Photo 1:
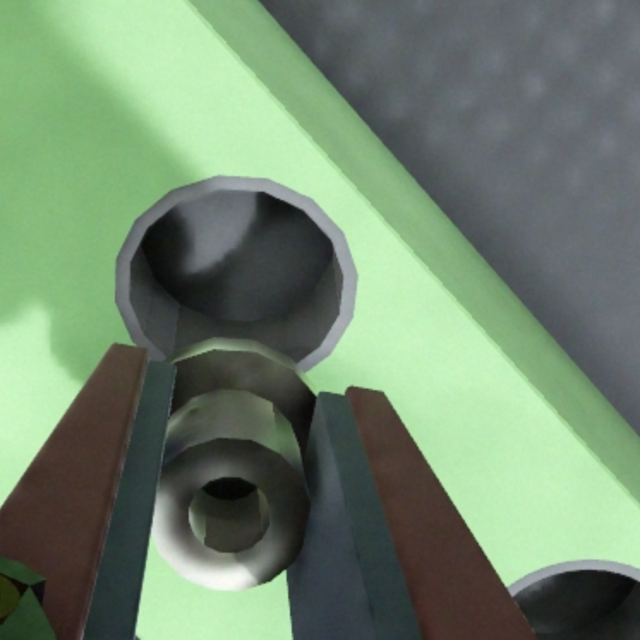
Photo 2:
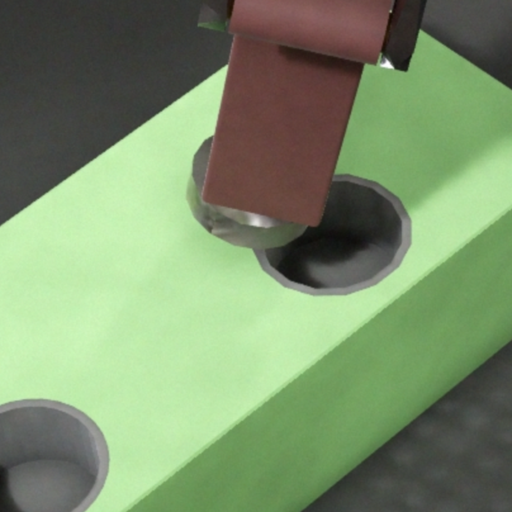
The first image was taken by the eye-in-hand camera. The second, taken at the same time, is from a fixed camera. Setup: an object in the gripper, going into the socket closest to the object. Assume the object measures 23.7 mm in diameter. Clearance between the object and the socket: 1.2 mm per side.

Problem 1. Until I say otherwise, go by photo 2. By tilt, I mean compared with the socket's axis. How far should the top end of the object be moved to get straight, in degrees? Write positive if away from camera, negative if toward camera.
+2°
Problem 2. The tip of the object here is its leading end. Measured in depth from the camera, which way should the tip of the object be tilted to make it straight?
Toward the camera
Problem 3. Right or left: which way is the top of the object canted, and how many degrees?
Right, 16 degrees
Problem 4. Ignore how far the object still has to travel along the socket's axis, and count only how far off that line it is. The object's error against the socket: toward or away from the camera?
Away
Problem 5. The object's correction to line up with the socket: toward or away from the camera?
Toward
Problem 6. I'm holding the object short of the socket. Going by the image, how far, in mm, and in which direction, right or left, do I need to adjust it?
14.2 mm, right
